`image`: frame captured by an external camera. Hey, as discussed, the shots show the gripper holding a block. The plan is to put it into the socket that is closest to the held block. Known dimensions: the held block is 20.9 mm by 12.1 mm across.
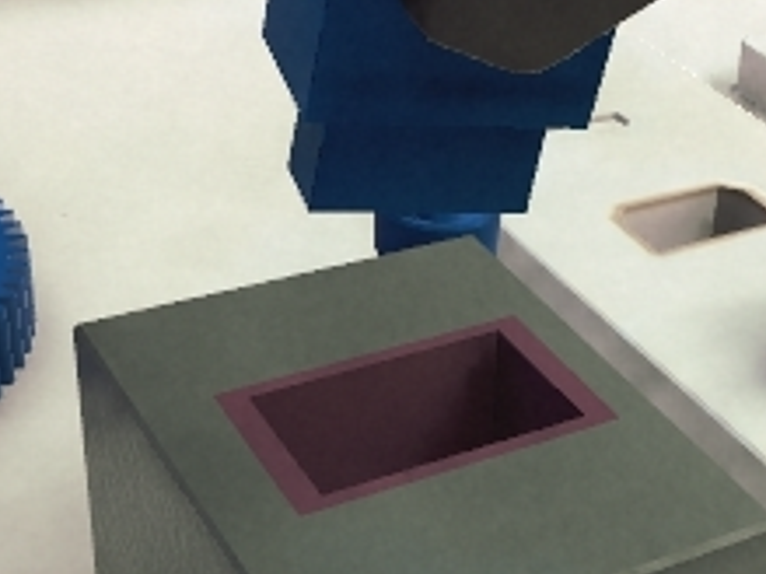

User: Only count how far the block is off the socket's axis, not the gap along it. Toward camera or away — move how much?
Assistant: 1.2 mm away from the camera.
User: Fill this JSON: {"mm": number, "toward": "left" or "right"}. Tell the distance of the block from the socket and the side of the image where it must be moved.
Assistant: {"mm": 1.5, "toward": "right"}
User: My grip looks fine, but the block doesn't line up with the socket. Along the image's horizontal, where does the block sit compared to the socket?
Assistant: To the left of it.
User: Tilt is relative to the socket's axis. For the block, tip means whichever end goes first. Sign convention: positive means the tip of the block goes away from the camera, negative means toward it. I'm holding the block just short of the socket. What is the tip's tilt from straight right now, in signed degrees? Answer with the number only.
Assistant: 2.8
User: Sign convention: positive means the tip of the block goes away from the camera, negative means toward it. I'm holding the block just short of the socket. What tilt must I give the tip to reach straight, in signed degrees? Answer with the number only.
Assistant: -2.8
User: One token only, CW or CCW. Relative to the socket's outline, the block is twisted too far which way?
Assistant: CW
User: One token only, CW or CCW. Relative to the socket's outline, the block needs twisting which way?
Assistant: CCW
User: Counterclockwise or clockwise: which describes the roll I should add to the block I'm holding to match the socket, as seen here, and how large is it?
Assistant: Counterclockwise, 8.4°.
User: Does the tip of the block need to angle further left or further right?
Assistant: Further right
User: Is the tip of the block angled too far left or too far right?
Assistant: Too far left
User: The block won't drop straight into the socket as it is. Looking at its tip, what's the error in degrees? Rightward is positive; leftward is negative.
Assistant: -9.7°
